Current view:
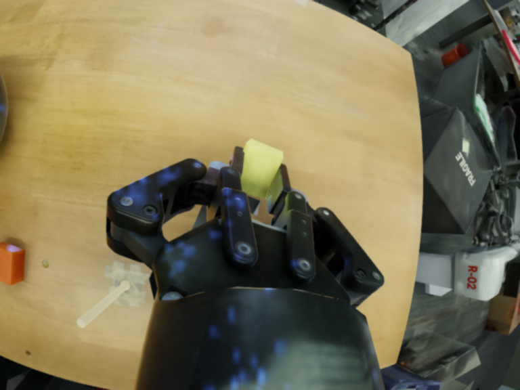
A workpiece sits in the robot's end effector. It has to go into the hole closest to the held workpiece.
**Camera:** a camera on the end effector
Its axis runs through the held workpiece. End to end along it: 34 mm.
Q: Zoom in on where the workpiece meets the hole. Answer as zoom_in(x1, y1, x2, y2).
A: zoom_in(200, 120, 310, 230)
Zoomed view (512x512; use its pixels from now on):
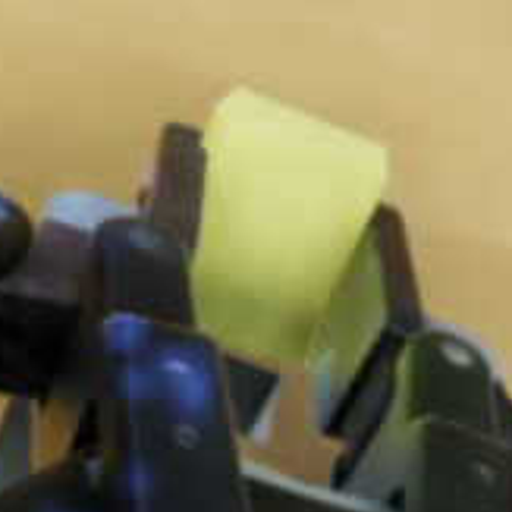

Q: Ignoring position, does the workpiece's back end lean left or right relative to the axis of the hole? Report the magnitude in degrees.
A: 3.8 degrees left

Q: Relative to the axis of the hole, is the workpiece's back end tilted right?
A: No

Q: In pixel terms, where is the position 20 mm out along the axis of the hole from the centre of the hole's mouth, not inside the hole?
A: [247, 270]

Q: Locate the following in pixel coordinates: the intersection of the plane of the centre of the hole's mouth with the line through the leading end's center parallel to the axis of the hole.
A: [198, 371]

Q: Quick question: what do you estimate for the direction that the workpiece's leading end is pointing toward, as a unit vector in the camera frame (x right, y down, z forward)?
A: [-0.39, 0.87, 0.32]

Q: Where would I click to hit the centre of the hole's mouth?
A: [194, 373]

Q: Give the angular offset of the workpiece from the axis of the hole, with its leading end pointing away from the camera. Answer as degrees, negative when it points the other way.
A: -0.8

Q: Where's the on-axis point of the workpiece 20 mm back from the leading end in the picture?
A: [273, 206]

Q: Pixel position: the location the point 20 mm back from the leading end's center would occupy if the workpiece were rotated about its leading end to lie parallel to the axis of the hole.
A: [281, 210]

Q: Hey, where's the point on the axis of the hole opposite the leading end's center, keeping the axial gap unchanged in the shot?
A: [223, 317]

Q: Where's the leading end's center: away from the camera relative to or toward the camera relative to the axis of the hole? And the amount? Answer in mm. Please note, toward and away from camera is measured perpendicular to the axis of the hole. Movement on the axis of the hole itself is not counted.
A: 1.6 mm away

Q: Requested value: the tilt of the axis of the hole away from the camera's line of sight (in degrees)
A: 67.9

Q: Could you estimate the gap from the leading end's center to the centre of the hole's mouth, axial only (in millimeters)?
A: 11.0

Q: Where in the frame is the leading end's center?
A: [226, 316]

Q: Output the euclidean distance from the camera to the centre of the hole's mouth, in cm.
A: 19.5 cm
